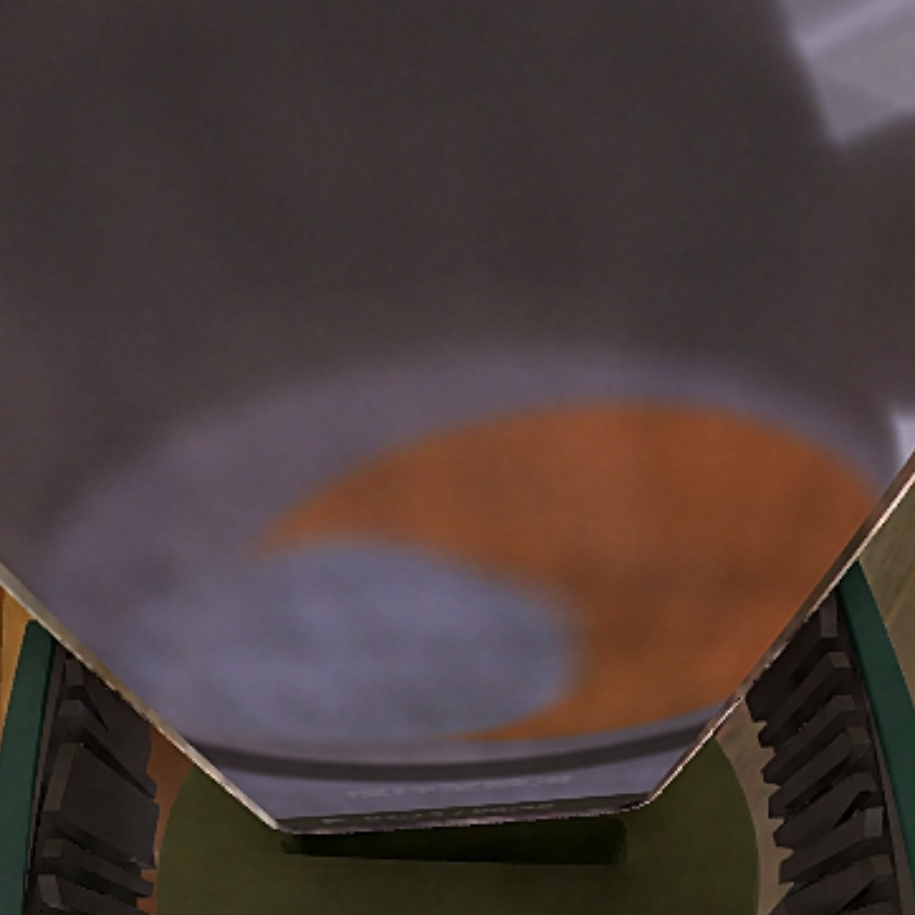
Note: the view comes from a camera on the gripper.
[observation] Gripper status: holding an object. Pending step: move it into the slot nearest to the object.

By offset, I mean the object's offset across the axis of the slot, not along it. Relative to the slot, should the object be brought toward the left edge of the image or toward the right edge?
It should be brought toward the left edge.
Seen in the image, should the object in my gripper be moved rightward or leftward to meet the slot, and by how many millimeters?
Leftward, 2.6 mm
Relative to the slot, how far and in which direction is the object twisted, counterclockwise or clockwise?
It's twisted 7° counterclockwise.
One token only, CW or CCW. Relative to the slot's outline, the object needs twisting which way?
CW
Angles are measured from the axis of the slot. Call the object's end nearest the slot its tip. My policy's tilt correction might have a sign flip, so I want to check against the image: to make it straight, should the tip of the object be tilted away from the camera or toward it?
The tip should be tilted toward the camera.
